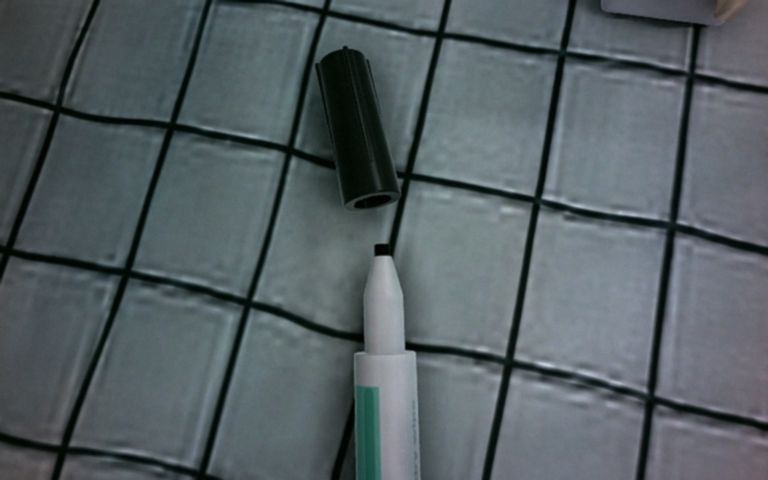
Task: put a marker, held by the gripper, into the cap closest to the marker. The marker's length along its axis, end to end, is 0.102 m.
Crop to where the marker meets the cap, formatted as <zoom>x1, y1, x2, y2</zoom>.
<zoom>280, 190, 490, 400</zoom>
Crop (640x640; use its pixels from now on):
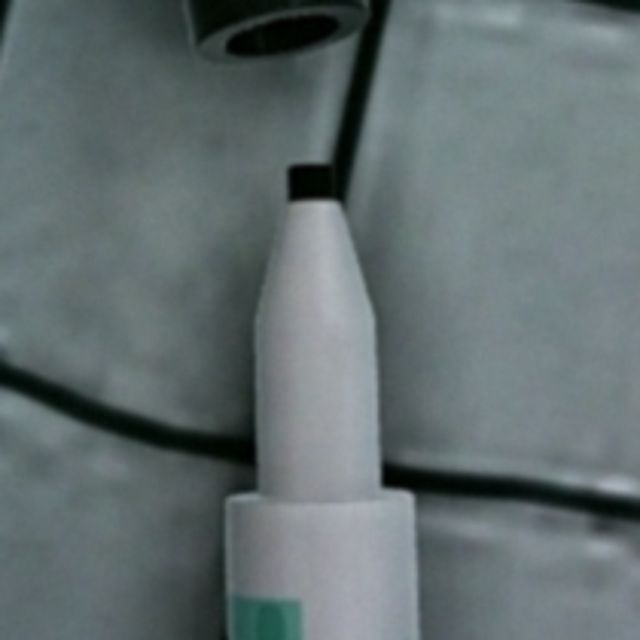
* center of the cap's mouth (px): [282, 36]
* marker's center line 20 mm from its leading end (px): [317, 405]
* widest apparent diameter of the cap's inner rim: 117 px
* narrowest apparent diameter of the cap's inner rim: 32 px
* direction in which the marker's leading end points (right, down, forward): [-0.03, -0.99, 0.16]
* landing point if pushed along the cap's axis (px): [280, 31]
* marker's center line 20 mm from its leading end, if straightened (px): [361, 400]
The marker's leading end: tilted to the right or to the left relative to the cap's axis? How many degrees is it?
11° right
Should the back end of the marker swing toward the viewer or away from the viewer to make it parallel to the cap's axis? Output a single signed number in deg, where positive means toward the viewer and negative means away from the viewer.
+2
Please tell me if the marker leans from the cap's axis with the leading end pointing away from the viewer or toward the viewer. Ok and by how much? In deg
2° toward
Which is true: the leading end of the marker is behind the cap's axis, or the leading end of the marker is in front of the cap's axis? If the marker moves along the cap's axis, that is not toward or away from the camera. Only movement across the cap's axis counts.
in front
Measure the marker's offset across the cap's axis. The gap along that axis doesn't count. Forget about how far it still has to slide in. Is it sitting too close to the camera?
Yes
